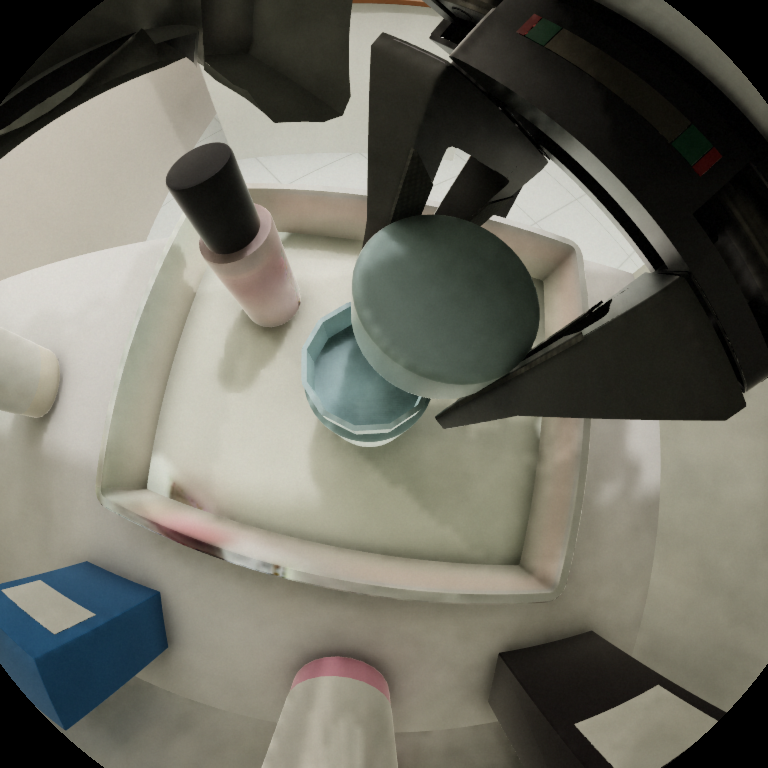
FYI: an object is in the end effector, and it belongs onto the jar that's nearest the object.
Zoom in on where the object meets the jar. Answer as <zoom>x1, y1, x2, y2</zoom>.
<zoom>270, 150, 660, 540</zoom>
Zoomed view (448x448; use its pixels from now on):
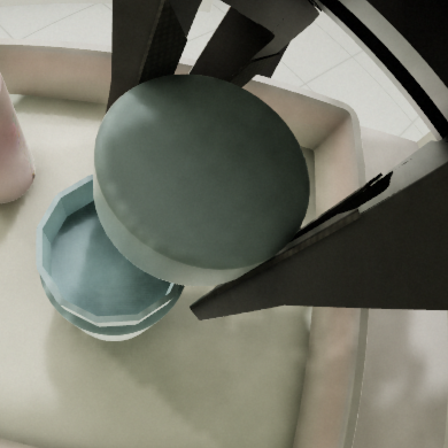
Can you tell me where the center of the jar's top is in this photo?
(113, 243)
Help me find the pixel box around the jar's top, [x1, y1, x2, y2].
[35, 172, 191, 323]
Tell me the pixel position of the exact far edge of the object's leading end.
(206, 121)
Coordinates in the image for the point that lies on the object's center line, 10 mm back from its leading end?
(202, 170)
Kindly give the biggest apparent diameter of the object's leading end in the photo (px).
190
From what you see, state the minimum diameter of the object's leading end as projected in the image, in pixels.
164
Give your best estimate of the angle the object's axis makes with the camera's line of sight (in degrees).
30
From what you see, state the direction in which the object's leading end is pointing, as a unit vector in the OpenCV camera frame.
[-0.10, 0.25, 0.96]
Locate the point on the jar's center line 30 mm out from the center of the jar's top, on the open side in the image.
(112, 186)
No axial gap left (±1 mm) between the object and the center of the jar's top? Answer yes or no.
No
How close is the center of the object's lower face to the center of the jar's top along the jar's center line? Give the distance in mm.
7.7 mm
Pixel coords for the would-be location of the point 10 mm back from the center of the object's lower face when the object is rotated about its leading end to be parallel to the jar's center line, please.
(200, 172)
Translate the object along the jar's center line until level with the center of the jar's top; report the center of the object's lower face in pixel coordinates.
(184, 206)
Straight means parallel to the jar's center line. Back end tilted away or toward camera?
away
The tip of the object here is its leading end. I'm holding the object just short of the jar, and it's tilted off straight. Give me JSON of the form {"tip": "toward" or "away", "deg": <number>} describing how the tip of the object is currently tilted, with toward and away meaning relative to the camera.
{"tip": "toward", "deg": 3}
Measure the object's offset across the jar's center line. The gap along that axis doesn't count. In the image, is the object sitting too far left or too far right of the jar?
Right
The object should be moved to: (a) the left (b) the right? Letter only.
a
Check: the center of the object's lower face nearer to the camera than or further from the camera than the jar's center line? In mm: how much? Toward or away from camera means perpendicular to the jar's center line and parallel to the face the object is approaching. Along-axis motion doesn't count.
13.4 mm further
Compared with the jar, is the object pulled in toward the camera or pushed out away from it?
Pushed out
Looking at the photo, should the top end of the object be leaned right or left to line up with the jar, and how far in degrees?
Left, 3°
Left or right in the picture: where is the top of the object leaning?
Right
